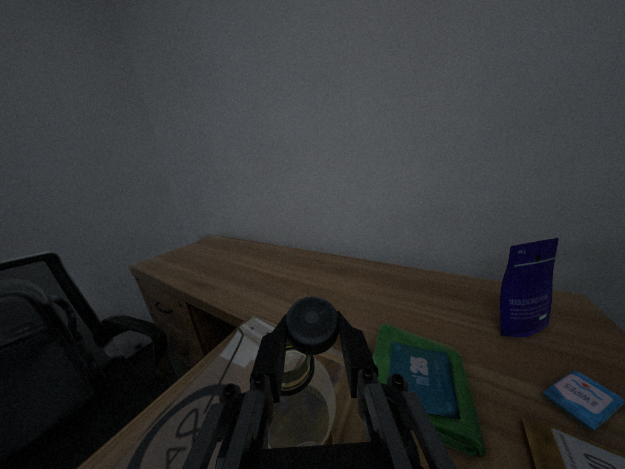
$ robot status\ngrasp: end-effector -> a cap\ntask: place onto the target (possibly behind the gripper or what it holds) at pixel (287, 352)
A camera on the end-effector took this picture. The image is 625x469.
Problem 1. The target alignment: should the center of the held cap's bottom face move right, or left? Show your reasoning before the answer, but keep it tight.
Bottom at [312, 326], target at [287, 352]
Gap along the axis ≈ 23.1 mm
Pushed straight on, it lands at [314, 349]
Its miss has a component of 27.1 px right
Scale that way ≈ 1.25 px/mm
Offset = 27.1 / 1.25 = 21.7 mm
Answer: Left
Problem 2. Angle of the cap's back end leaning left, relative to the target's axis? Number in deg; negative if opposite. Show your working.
Bottom at [312, 326]
10 mm back along its center line: [311, 319]
If it were straight, that would be at [311, 316]
The difference has a component of 0.3 px left
At about 1.33 px/mm, that's 0.3 / 1.33 = 0.2 mm
Its back end leans asin(0.2 / 10) = 1° that way, so its bottom points right
Answer: 1
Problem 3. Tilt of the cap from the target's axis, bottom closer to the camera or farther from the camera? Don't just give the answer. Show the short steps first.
If it were straight, the cap would be seen about 46° from end-on
It's seen about 29° from end-on
Its back end leans 46 - 29 = 17° closer to the camera, so its bottom points farther from the camera
Answer: Farther
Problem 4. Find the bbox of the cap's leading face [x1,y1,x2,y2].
[286, 303, 339, 355]
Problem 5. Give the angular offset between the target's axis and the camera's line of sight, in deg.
41°
